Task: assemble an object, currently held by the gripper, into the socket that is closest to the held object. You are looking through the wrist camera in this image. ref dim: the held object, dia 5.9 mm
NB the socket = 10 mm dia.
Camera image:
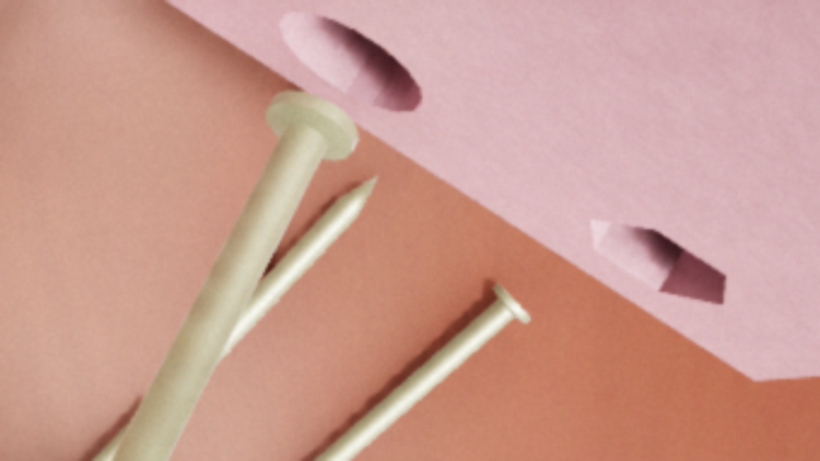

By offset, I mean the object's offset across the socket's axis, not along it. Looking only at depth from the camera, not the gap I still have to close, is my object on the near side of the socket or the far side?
It's on the far side.
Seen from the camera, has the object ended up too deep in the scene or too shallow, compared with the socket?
Too deep
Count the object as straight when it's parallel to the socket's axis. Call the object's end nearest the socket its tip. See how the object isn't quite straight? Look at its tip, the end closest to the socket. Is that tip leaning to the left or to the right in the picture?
Left
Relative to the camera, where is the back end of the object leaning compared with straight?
Toward the camera
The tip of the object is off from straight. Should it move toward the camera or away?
toward
